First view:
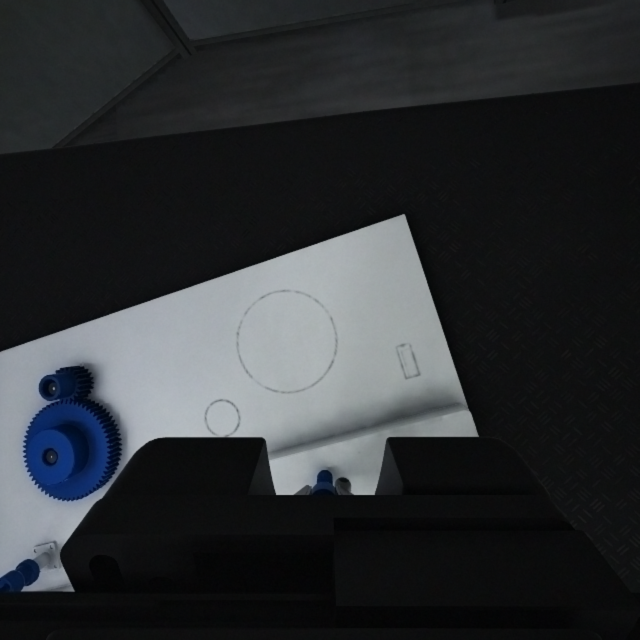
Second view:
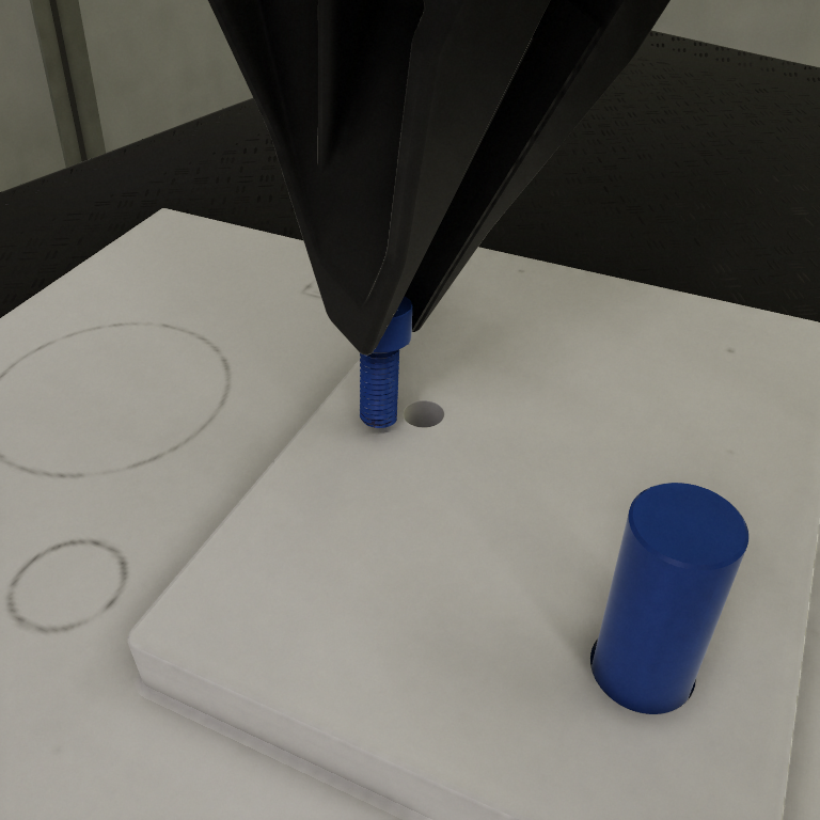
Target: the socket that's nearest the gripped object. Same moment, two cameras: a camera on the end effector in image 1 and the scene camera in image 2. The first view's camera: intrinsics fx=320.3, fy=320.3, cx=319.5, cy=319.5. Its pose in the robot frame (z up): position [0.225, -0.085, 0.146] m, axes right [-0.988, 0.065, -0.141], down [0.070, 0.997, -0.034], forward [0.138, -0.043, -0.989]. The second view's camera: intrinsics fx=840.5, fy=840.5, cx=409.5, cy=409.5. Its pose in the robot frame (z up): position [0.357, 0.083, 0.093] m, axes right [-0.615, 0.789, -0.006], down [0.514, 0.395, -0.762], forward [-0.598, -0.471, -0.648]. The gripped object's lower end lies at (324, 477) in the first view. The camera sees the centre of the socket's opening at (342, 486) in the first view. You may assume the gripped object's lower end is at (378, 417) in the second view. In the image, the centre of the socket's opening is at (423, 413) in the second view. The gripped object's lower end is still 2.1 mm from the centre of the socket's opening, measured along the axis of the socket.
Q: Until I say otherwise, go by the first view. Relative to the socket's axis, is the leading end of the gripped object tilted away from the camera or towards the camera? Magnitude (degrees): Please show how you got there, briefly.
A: If it were straight, the gripped object would be seen about 25° from end-on
It's seen about 22° from end-on
Its back end leans 25 - 22 = 3° towards the camera, so its leading end points away from the camera
Final answer: Away, 3 deg

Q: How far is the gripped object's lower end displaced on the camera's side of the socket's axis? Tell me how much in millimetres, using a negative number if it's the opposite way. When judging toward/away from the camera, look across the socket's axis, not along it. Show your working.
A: The first view: leading end at (324, 477), socket at (342, 486)
The second view: leading end at (378, 417), socket at (423, 413)
Let g be the gap along the axis, d the offset away from the first view's camera, and s the offset to the right in the first view
s ≈ -10.2 mm
In the first view it looks -2.3 mm out along the axis: 0.43 g + 0.9 d + 0.05 s = -2.3
In the second view it looks -1.0 mm out along the axis: 0.76 g - 0.52 d + 0.39 s = -1.0
Solving: g = 1.9 mm, d = -2.9 mm
Final answer: +2.9

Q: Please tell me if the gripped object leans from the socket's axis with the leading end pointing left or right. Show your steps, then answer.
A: Leading end at (324, 477)
10 mm back along its center line: (324, 485)
If it were straight, that would be at (322, 486)
The difference has a component of 1.7 px right
At about 2.0 px/mm, that's 1.7 / 2.0 = 0.8 mm
Its back end leans asin(0.8 / 10) = 5° that way, so its leading end points left
Final answer: Left

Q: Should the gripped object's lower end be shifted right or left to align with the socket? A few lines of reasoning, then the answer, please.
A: Leading end at (324, 477), socket at (342, 486)
Gap along the axis ≈ 2.1 mm
Pushed straight in, it lands at (325, 475)
Its miss has a component of 19.2 px left
Scale that way ≈ 1.88 px/mm
Offset = 19.2 / 1.88 = 10.2 mm
Final answer: Right

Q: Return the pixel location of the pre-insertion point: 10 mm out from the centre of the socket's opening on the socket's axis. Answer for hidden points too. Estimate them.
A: (341, 495)

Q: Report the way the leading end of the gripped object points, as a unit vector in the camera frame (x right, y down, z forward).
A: [0.05, 0.07, 1.00]

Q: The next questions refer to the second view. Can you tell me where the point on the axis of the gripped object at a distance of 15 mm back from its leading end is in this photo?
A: (379, 359)

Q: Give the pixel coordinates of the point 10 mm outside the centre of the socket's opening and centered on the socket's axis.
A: (423, 378)

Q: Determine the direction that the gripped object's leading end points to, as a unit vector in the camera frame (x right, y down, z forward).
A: [-0.03, 0.82, 0.57]

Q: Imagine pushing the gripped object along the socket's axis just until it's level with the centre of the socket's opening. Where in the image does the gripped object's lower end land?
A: (378, 424)
